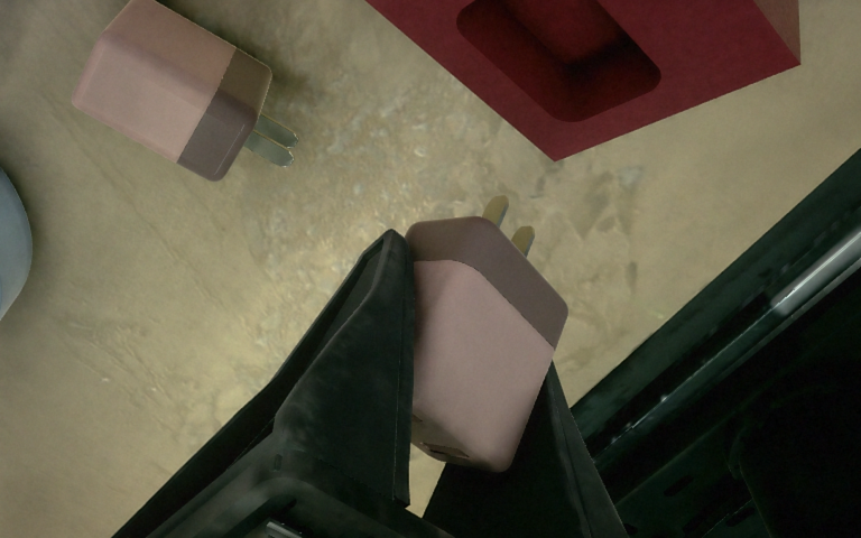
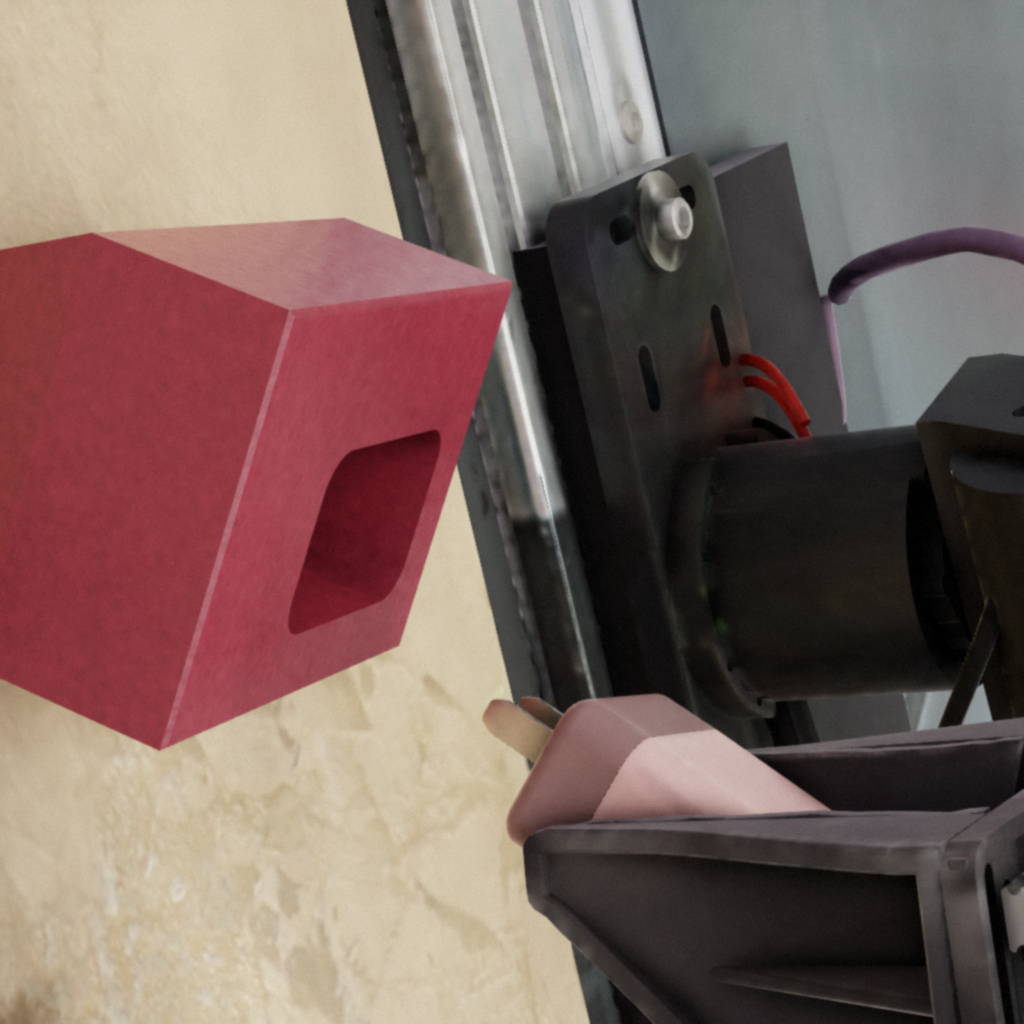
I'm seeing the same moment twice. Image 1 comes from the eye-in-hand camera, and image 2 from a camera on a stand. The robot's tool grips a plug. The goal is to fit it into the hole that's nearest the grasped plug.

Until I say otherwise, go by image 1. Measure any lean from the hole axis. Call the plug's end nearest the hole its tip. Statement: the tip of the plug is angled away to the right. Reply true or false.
true
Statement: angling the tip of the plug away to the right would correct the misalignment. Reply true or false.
false
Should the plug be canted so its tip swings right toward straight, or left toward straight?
Left
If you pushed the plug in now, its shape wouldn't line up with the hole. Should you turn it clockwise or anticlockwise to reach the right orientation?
Turn it anticlockwise.
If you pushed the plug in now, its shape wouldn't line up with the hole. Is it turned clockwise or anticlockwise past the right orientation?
It's turned clockwise past it.
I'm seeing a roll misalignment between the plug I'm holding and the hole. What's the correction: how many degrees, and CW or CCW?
7° CCW
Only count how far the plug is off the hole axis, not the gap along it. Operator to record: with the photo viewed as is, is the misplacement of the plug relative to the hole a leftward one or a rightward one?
Leftward
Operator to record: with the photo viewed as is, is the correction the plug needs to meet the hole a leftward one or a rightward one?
Rightward
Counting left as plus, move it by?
-4.4 mm
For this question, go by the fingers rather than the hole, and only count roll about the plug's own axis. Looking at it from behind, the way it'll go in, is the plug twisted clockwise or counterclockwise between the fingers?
clockwise
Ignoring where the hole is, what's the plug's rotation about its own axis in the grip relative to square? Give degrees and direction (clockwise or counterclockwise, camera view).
12° clockwise
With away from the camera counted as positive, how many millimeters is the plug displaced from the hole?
31.5 mm
